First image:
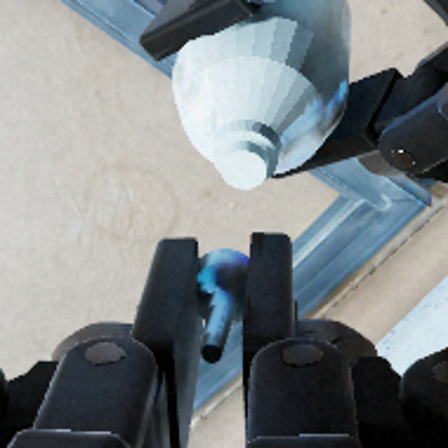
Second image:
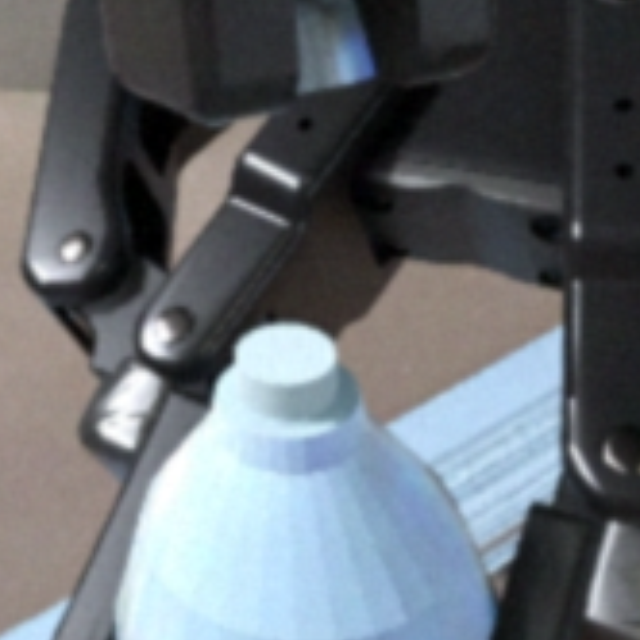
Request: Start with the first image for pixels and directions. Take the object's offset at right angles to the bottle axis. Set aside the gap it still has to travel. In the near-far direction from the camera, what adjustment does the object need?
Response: Move it nearer the camera.
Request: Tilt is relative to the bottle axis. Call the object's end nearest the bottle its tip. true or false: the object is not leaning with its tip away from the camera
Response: false
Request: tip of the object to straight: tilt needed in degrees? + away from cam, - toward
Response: -22°
